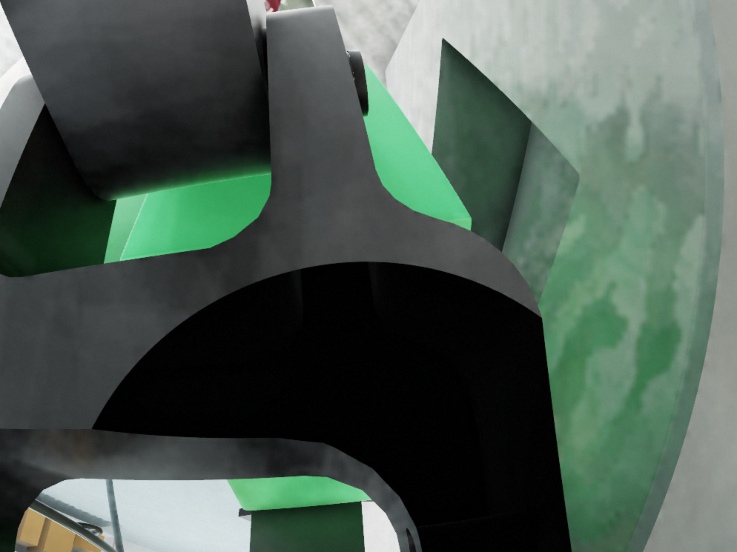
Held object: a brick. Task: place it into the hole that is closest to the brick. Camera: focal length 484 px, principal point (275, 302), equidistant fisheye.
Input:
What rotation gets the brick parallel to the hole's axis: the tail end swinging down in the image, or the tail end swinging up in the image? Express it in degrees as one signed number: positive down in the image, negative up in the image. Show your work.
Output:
Leading end at (406, 271)
10 mm back along its center line: (354, 278)
If it were straight, that would be at (354, 270)
The difference has a component of 7.7 px down in the image
At about 5.31 px/mm, that's 7.7 / 5.31 = 1.5 mm
Its tail end leans asin(1.5 / 10) = 9° that way, so its leading end points up in the image
So: -9
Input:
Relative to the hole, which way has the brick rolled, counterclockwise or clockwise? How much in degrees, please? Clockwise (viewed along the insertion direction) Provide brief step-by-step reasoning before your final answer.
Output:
Across its leading end, its midline runs from (402, 376) to (404, 111)
Matched to the hole, that would run from (403, 377) to (404, 111)
So it's rolled about 1° clockwise
So: Clockwise, 1°
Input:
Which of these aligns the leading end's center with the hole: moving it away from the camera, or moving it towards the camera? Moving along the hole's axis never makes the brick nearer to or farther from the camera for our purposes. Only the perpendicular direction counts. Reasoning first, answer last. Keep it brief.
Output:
Leading end at (406, 271), hole at (457, 257)
Gap along the axis ≈ 8.5 mm
Pushed straight in, it lands at (450, 273)
Its miss has a component of 6.8 px away from the camera
Scale that way ≈ 1.36 px/mm
Offset = 6.8 / 1.36 = 5.0 mm
So: Towards
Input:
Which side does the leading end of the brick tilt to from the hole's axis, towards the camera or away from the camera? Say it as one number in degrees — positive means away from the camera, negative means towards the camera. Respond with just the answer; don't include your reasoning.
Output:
1
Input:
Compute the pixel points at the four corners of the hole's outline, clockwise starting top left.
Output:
(442, 37), (580, 175), (444, 504), (412, 285)
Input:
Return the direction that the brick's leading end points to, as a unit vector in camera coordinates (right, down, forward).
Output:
[0.99, -0.12, -0.10]
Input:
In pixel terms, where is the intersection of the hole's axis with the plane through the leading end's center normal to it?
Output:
(411, 256)
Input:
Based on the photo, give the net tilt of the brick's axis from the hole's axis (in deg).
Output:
8°
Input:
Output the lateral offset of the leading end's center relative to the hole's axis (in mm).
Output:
5.8 mm
